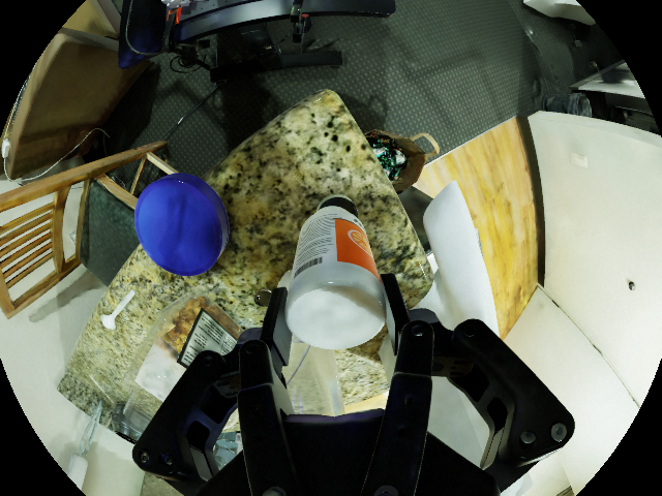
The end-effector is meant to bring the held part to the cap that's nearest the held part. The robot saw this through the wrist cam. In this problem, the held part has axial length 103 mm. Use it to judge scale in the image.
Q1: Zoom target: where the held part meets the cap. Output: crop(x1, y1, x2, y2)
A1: crop(220, 140, 450, 370)
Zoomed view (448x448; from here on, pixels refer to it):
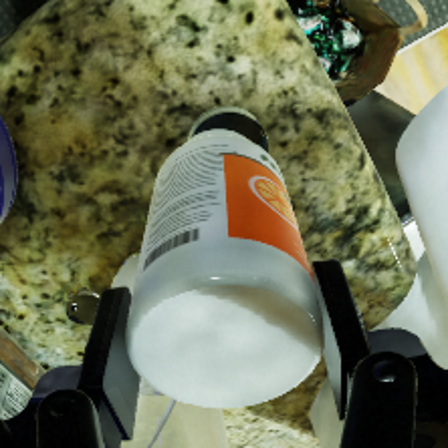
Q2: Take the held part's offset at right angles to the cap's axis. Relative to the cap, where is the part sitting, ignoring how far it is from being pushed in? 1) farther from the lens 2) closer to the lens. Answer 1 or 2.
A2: 2
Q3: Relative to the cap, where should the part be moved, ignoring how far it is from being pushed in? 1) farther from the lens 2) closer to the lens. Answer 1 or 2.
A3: 1
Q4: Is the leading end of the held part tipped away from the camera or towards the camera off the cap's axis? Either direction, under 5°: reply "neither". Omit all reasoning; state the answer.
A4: neither
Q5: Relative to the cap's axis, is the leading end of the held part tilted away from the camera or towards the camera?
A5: towards
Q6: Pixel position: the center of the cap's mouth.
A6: (228, 151)
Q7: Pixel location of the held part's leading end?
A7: (218, 169)
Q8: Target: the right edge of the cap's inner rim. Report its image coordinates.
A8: (265, 141)
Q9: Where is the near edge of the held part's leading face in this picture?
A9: (208, 130)
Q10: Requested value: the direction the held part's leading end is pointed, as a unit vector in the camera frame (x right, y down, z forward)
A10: [-0.01, -0.51, 0.86]
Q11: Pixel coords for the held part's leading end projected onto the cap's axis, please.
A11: (236, 176)
